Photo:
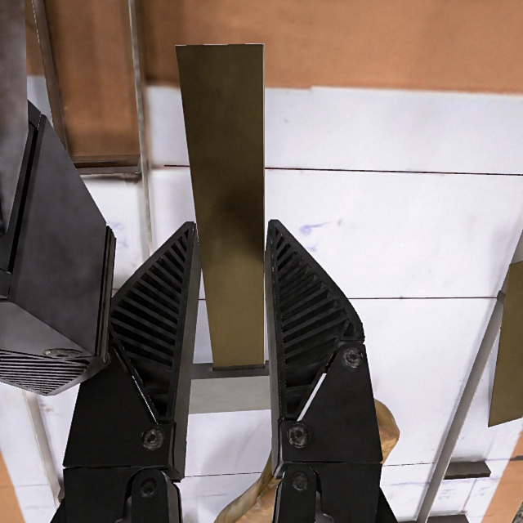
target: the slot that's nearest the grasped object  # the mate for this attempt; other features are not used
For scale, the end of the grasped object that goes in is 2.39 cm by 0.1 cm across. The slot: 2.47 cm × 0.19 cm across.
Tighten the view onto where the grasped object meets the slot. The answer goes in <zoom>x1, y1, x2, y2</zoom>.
<zoom>160, 210, 340, 390</zoom>
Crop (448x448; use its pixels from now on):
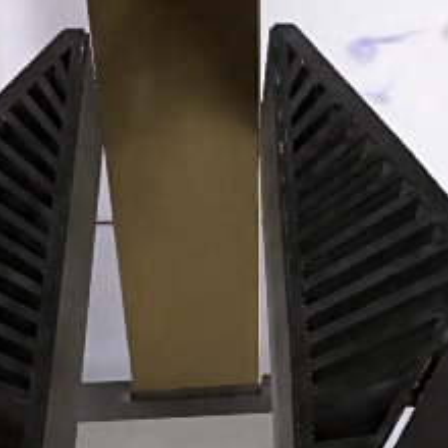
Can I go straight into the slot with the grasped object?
Not yet. Swing the grasped object's rear end 4 degrees to the right and 13 degrees toward the viewer, pivoting on its leading end. Then guide it straight in.
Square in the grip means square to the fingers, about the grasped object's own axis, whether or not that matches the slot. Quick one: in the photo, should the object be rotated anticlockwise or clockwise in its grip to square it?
It should be rotated clockwise in its grip.
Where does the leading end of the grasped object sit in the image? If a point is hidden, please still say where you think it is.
(197, 385)
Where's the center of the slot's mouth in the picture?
(195, 393)
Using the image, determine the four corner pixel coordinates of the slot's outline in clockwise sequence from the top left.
(129, 391), (261, 385), (261, 394), (129, 401)
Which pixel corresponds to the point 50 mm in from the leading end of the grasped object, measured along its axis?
(185, 178)
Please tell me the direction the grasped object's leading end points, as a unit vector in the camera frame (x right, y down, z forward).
[0.01, 0.80, 0.60]
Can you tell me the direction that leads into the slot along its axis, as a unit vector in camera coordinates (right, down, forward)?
[-0.06, 0.64, 0.77]
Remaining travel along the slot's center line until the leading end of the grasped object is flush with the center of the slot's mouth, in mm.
2.6 mm
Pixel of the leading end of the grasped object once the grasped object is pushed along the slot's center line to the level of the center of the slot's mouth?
(197, 391)
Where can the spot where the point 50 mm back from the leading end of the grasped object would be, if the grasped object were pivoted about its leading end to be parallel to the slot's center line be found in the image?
(204, 235)
